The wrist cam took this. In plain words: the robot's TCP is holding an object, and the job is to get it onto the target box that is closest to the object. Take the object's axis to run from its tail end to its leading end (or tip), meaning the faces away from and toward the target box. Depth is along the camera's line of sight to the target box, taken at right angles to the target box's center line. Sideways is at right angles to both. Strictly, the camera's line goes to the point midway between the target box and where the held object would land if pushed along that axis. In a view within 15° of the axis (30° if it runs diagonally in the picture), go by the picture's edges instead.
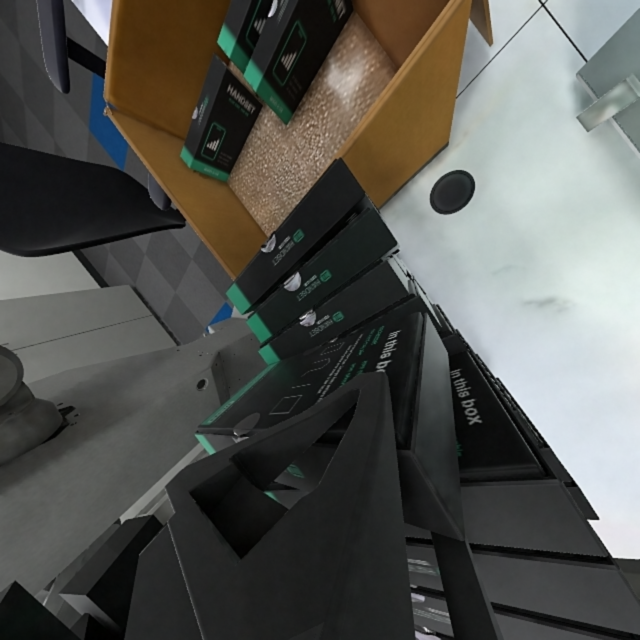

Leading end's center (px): (333, 359)
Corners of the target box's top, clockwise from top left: (277, 373), (419, 293), (443, 329), (293, 395)
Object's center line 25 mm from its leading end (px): (322, 374)
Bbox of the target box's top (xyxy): [277, 293, 443, 395]
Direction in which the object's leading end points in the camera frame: [0.47, -0.41, 0.78]
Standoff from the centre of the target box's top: 16 mm
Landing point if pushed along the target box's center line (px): (337, 352)
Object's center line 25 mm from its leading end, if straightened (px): (324, 372)

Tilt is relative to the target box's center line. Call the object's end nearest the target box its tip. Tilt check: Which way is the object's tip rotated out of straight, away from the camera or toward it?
The tip is rotated 9° toward the camera.

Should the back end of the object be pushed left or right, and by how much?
Right, 2°

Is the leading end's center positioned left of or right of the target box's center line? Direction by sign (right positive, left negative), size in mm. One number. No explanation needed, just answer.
-6

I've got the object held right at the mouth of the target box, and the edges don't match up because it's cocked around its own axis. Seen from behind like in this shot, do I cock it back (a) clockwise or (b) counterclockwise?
b

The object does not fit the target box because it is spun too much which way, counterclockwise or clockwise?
clockwise
